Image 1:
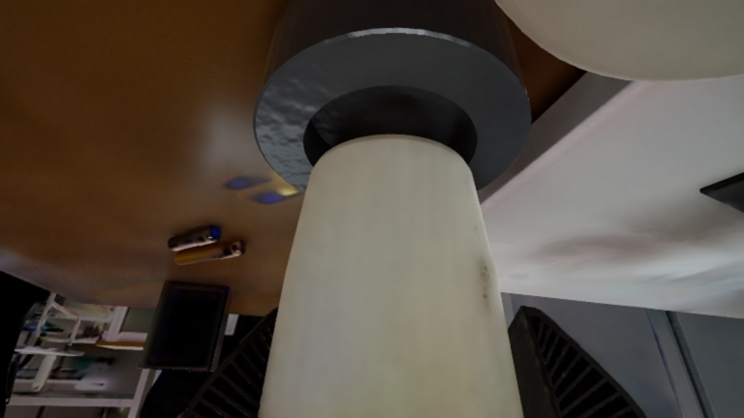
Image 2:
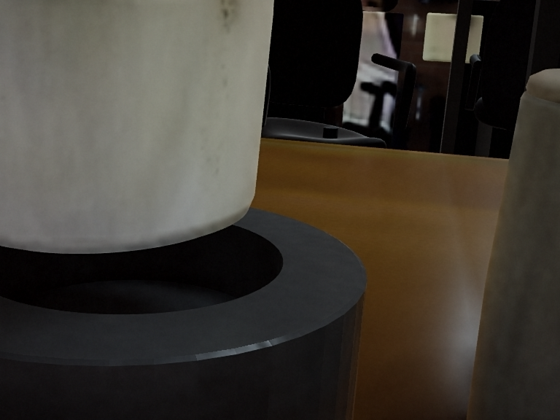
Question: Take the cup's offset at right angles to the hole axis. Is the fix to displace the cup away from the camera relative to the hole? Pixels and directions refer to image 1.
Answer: No
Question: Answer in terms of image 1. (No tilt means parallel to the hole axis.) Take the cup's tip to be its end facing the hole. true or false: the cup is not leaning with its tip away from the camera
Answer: true
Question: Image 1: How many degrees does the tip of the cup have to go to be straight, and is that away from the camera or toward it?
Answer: 4°, away from the camera
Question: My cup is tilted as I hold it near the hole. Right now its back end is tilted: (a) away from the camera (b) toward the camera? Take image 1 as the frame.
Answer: a
